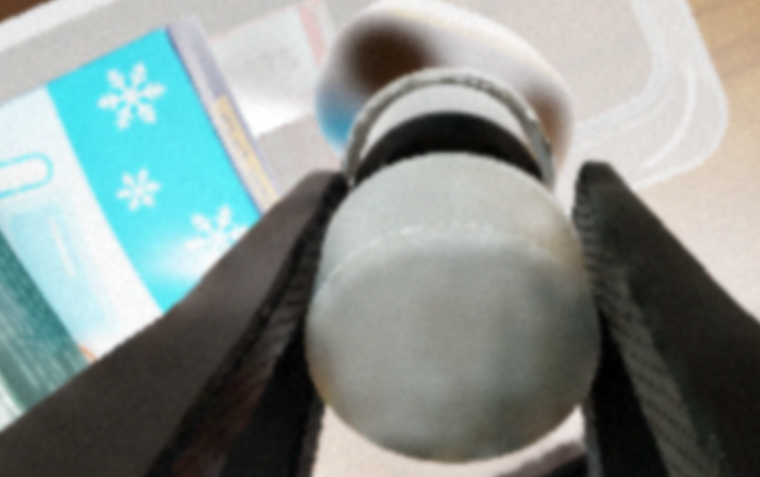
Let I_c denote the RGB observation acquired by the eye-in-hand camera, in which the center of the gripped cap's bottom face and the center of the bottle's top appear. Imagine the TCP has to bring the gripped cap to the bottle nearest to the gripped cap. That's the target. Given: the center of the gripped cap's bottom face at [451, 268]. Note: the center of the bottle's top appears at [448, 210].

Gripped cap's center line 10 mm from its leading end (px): [451, 328]
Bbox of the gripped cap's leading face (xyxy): [322, 152, 581, 371]
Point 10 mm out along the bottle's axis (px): [450, 242]
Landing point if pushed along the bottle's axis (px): [451, 253]
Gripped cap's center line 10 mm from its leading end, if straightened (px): [453, 308]
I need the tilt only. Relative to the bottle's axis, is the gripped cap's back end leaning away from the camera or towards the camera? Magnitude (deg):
Away, 13 degrees
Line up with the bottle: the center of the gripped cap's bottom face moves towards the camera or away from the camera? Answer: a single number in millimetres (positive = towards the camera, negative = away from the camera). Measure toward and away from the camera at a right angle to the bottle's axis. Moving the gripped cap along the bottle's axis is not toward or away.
5.5
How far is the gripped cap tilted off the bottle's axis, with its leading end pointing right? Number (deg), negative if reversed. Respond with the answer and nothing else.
1
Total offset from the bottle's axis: 5.5 mm
